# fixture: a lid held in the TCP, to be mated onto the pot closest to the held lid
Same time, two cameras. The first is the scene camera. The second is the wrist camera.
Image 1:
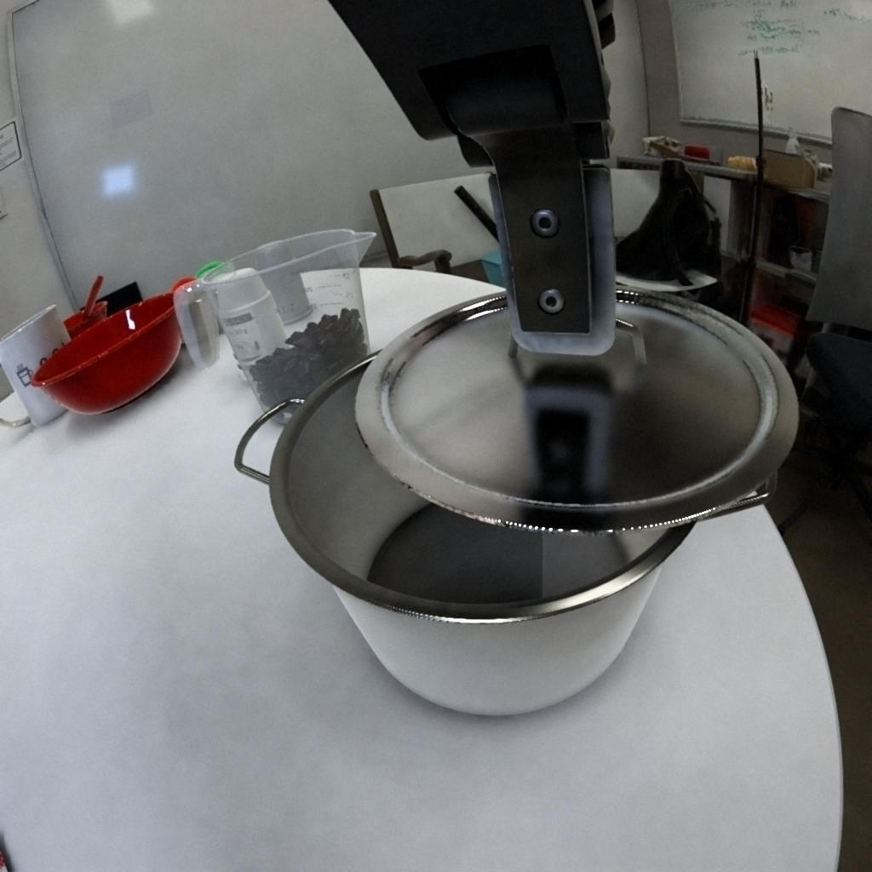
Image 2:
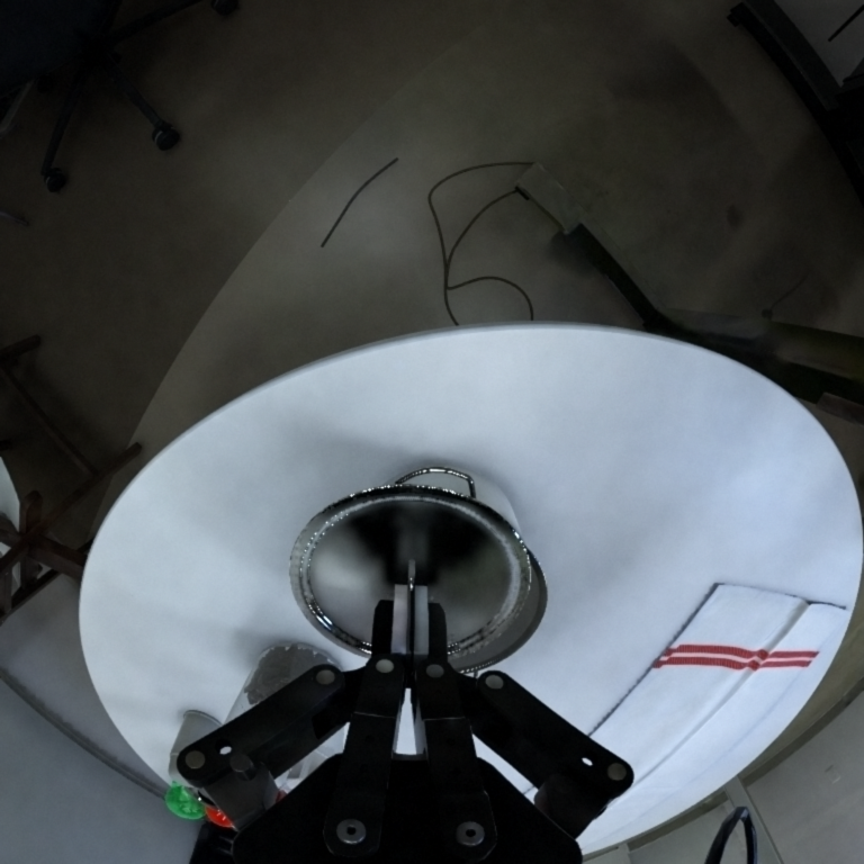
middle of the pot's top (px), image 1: [486, 413]
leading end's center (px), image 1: [576, 367]
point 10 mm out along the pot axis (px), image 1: [483, 372]
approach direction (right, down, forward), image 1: [0.14, 0.78, 0.61]
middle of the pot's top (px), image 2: [442, 610]
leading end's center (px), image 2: [409, 585]
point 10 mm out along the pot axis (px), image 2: [442, 625]
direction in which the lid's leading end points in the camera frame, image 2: [-0.02, -0.36, 0.93]
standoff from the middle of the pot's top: 5 mm
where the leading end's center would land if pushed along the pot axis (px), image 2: [409, 579]
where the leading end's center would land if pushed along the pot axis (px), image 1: [575, 384]
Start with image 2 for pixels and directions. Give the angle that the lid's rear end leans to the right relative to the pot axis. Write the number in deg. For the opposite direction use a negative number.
0
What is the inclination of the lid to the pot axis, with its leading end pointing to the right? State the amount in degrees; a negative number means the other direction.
0
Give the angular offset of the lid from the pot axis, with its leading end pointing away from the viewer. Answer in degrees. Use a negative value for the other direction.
-3
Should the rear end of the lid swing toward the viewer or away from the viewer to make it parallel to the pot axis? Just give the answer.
toward
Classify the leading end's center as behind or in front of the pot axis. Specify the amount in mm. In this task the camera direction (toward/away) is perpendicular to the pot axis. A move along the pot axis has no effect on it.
in front, 18 mm
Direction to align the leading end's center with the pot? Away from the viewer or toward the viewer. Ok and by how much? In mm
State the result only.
away, 18 mm
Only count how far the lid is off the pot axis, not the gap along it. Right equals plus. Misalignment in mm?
-14 mm
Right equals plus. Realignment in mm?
14 mm
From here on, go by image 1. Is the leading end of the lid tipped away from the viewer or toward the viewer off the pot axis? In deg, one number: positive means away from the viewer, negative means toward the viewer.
0
